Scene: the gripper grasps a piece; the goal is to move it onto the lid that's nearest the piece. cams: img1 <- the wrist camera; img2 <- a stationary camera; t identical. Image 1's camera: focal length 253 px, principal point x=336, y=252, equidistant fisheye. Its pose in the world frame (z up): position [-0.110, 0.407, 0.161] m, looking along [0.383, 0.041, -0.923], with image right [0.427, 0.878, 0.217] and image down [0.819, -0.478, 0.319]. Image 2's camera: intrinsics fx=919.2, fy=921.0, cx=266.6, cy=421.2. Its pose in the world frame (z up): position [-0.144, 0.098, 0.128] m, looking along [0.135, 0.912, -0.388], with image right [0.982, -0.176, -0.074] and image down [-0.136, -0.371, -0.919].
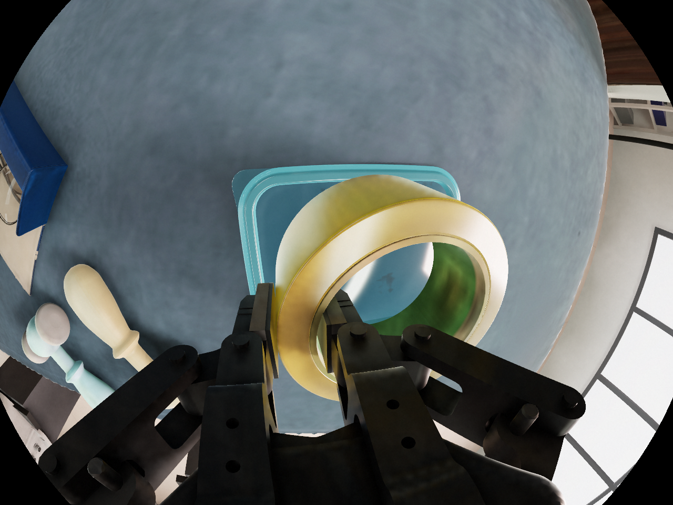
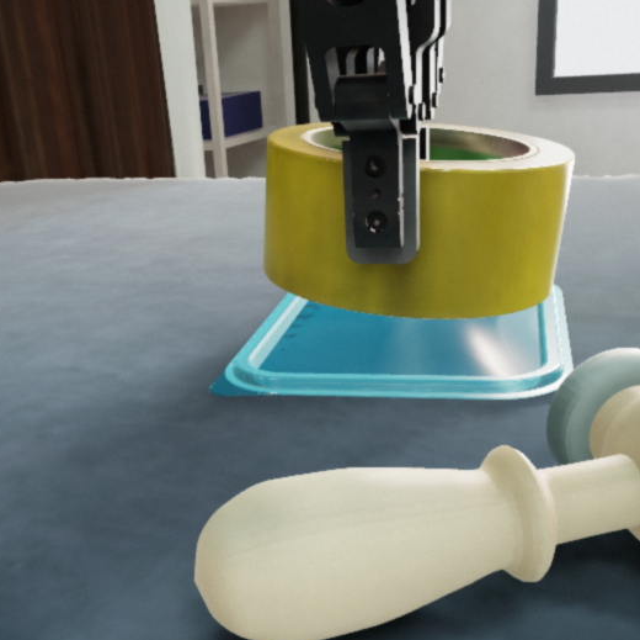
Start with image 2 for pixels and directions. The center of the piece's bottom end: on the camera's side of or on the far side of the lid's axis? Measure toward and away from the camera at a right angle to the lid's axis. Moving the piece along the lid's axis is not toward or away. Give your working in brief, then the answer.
Image 2: leading end at x=405, y=273, lid at x=407, y=316
Image 1: leading end at x=373, y=272, lid at x=365, y=261
Let g be the gap along the axis, d the offset away from image 2's camera, and s the offset to the right in image 2
s ≈ -0.6 mm
In image 2 it looks 16.1 mm out along the axis: 0.96 g + 0.29 d = 16.1
In image 1 it looks -0.7 mm across the axis (right is positive): 0.84 d - 0.55 s = -0.7
Solving: g = 17.1 mm, d = -1.2 mm
Answer: Camera's side
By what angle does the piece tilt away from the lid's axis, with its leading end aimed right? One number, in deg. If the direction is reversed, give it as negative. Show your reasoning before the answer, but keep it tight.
Leading end at x=405, y=273
10 mm back along its center line: x=407, y=247
If it were straight, that would be at x=404, y=246
The difference has a component of 3.1 px right
At about 2.72 px/mm, that's 3.1 / 2.72 = 1.1 mm
Its tail end leans asin(1.1 / 10) = 6° that way, so its leading end points left
Answer: -6
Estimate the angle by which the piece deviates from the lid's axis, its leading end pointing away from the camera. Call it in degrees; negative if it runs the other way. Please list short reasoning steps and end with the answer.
Leading end at x=405, y=273
10 mm back along its center line: x=407, y=247
If it were straight, that would be at x=404, y=246
The difference has a component of 0.2 px towards the camera
At about 0.6 px/mm, that's 0.2 / 0.6 = 0.3 mm
Its tail end leans asin(0.3 / 10) = 2° that way, so its leading end points away from the camera
Answer: +2
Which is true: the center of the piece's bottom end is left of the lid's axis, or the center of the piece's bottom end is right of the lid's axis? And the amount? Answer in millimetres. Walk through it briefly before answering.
Leading end at x=405, y=273, lid at x=407, y=316
Gap along the axis ≈ 17.1 mm
Pushed straight on, it lands at x=405, y=317
Its miss has a component of 1.6 px left
Scale that way ≈ 2.63 px/mm
Offset = 1.6 / 2.63 = 0.6 mm
Answer: Left, 0.6 mm
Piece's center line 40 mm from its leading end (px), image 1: x=403, y=317
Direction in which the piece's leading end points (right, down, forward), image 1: [-0.20, -0.43, 0.88]
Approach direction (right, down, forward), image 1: [-0.22, -0.32, 0.92]
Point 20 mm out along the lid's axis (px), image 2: x=406, y=264
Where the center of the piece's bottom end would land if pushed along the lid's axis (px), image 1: x=363, y=261
